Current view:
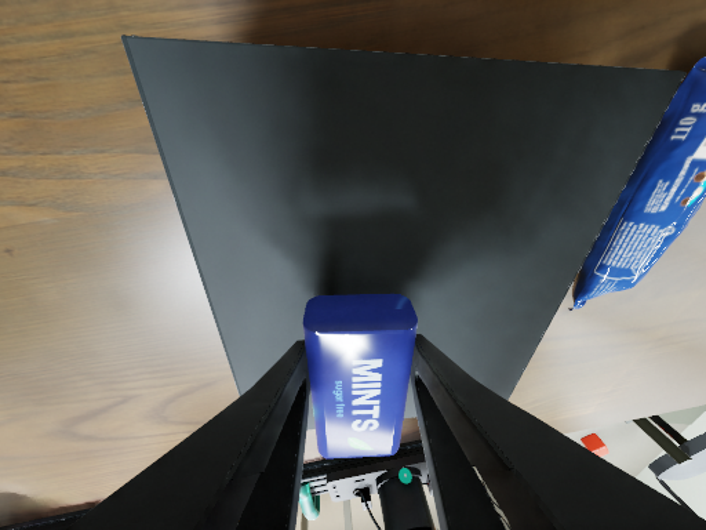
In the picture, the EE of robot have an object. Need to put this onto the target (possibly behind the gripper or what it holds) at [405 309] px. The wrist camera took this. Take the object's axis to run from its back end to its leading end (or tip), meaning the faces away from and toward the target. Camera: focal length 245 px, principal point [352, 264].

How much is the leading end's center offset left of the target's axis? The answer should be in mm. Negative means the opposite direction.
+30.0
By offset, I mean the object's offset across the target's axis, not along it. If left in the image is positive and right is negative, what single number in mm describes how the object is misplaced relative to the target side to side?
+30.0 mm
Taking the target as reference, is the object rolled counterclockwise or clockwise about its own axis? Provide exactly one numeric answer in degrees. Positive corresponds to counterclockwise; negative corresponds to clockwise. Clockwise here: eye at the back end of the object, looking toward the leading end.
+1.2
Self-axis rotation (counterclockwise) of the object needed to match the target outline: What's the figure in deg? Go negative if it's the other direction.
-1.2
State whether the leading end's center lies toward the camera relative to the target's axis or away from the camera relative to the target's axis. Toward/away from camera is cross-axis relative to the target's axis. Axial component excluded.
away
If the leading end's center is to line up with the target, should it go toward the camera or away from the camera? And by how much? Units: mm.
toward, 7.3 mm
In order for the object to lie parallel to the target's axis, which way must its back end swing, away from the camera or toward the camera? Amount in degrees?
away, 3.8 degrees
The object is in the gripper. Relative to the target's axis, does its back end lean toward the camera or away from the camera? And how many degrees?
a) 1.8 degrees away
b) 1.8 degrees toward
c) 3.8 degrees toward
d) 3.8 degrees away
c
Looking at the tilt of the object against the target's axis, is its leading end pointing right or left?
right
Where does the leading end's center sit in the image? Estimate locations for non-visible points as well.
[357, 362]
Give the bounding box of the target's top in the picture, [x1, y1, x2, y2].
[115, 31, 692, 437]
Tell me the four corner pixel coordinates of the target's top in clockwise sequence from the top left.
[115, 31], [692, 69], [506, 406], [251, 437]
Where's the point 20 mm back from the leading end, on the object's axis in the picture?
[360, 402]
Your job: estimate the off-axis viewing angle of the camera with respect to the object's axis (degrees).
48.4 degrees
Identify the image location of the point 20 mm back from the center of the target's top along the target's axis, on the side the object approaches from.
[419, 339]
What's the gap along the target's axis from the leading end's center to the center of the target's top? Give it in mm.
16.4 mm
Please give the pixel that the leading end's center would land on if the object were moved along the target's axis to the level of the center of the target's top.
[352, 336]
